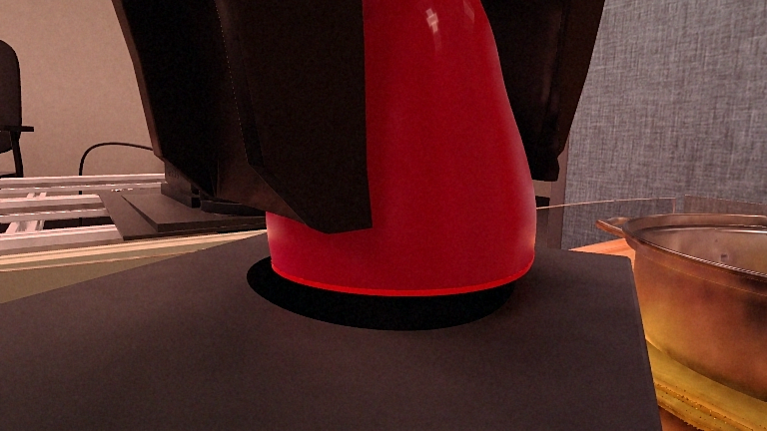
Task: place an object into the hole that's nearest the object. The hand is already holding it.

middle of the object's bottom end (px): (405, 256)
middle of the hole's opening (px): (385, 272)
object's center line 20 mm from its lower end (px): (400, 124)
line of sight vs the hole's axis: 74°
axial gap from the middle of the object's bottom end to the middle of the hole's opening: 3 mm
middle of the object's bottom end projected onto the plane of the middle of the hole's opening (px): (405, 273)
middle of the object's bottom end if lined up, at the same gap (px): (385, 255)
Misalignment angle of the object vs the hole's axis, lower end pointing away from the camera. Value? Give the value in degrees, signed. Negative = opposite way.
-3
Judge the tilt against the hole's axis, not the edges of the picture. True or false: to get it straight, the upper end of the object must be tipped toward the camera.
True
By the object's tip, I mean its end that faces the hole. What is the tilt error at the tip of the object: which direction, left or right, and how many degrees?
Right, 3°
